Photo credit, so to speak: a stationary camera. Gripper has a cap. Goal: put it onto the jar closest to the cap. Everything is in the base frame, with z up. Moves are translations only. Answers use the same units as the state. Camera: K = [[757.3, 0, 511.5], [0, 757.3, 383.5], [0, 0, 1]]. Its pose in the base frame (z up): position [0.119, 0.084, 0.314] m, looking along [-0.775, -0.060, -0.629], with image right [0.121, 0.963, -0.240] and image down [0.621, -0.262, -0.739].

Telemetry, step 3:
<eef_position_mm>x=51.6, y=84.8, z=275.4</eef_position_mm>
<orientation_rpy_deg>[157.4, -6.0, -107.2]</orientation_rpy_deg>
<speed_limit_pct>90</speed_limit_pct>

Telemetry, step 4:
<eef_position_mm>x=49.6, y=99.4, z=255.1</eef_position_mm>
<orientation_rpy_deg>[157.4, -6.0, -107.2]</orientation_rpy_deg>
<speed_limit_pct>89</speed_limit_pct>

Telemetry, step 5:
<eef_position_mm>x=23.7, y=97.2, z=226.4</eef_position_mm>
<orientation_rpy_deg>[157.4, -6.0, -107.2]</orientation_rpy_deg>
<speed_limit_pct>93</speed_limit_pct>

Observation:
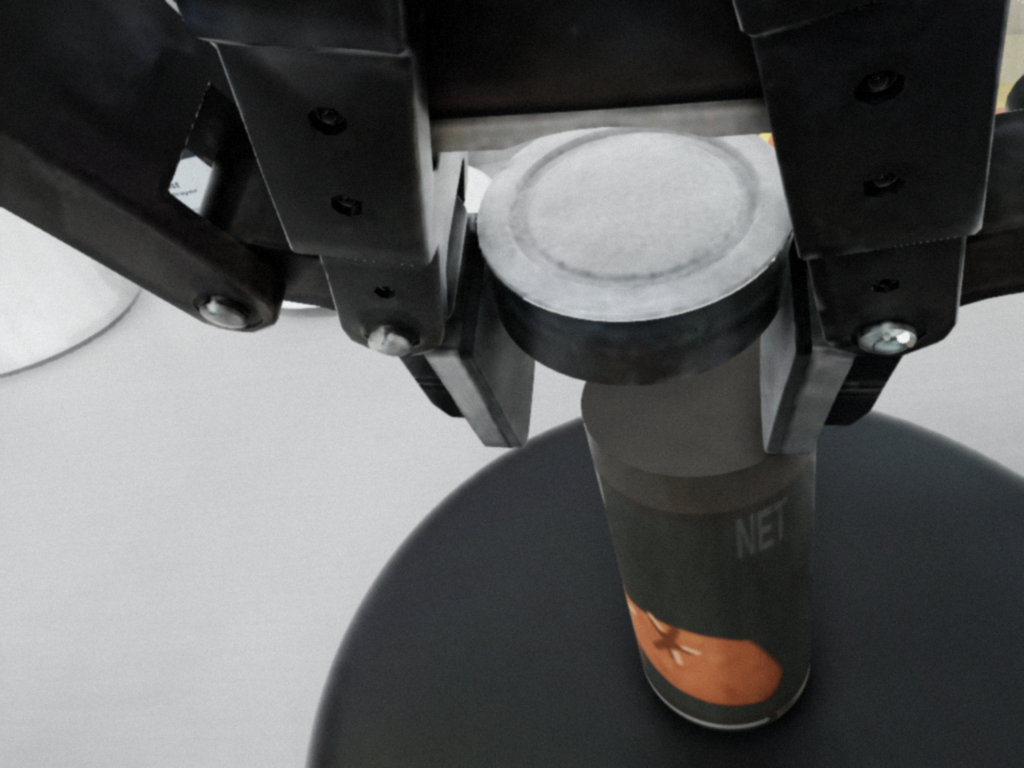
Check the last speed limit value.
93%

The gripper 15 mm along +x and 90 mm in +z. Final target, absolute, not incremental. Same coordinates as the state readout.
x=38.7, y=97.2, z=316.4

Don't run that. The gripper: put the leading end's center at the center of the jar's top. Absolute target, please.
x=15.7, y=105.3, z=194.3
